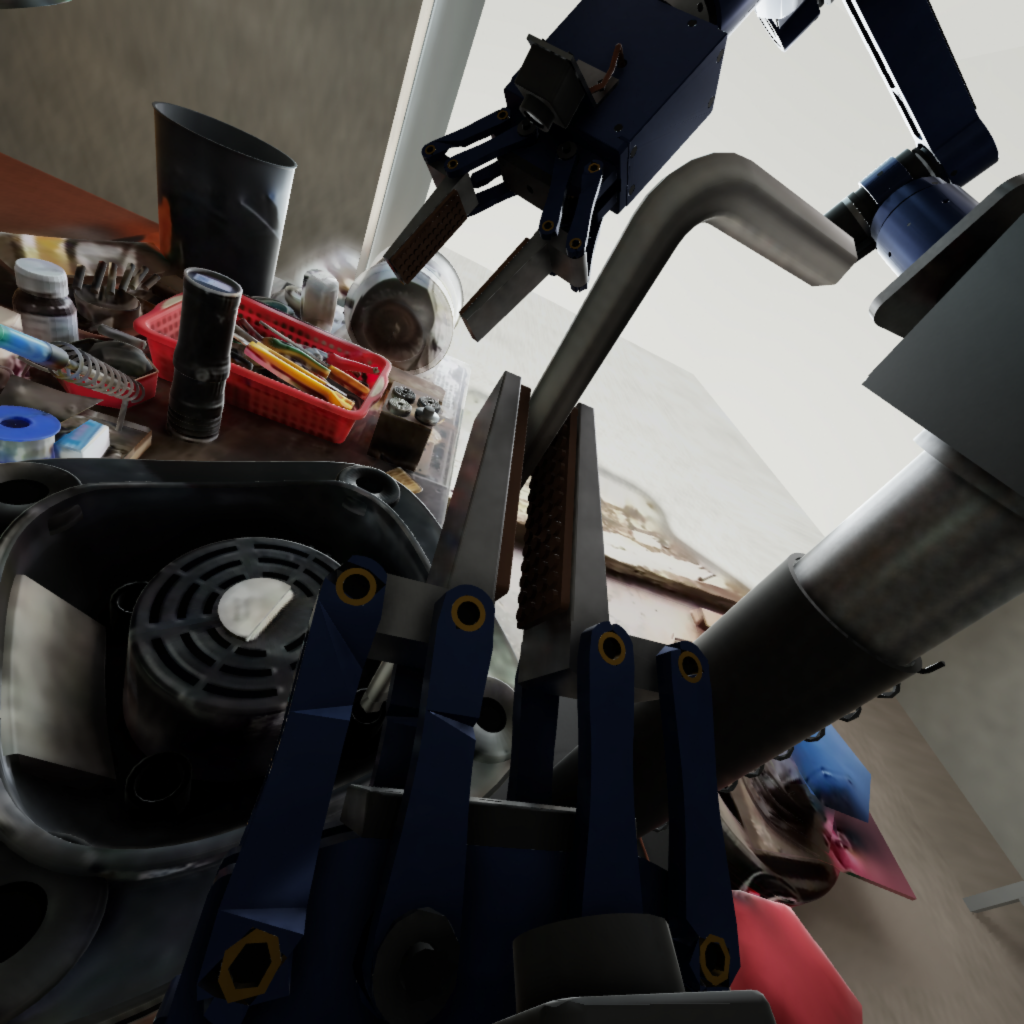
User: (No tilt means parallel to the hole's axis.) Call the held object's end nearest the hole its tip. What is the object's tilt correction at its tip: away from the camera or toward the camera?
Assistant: The tip needs 5° toward the camera.
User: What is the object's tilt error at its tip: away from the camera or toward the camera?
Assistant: The tip is off by 5° away from the camera.
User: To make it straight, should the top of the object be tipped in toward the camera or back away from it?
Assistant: It should be tipped 5 degrees back away from the camera.
